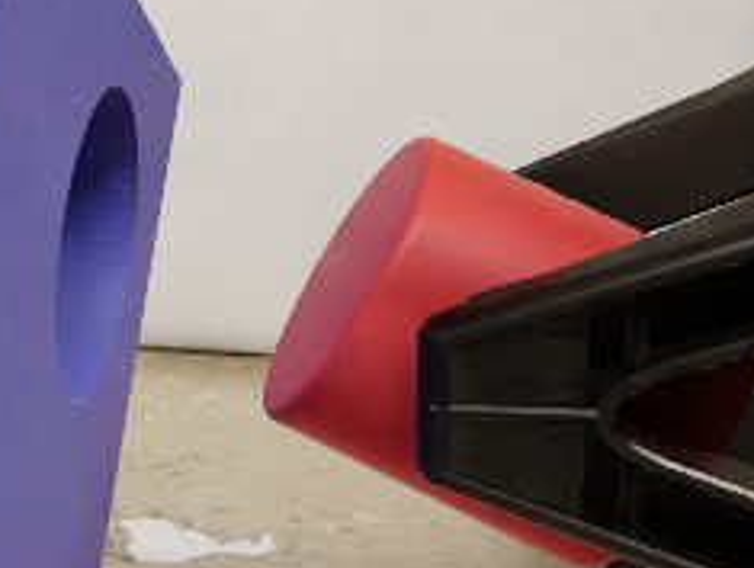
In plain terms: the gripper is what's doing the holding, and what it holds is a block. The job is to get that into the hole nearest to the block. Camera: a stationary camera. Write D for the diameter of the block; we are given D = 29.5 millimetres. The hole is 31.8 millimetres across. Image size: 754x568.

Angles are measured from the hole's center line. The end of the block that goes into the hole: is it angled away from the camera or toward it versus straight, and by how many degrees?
Toward the camera, 16.0°

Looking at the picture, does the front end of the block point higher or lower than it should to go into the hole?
higher

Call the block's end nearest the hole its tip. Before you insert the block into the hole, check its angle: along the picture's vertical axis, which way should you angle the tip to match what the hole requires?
Down

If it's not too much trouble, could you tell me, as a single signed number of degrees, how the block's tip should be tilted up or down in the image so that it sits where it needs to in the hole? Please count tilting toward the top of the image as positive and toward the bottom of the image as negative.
-20.0°
